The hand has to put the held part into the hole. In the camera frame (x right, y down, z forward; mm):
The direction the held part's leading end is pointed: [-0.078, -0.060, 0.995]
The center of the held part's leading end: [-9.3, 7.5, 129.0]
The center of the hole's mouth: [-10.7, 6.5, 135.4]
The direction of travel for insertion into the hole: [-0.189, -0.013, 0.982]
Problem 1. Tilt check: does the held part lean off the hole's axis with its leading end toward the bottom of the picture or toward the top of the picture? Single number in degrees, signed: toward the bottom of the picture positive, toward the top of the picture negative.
-3
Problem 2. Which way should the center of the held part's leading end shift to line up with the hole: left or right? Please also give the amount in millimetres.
0 mm
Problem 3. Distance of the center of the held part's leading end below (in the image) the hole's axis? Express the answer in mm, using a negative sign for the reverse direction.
1
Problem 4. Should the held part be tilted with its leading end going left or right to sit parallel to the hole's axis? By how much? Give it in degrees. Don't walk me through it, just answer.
Left, 6 degrees
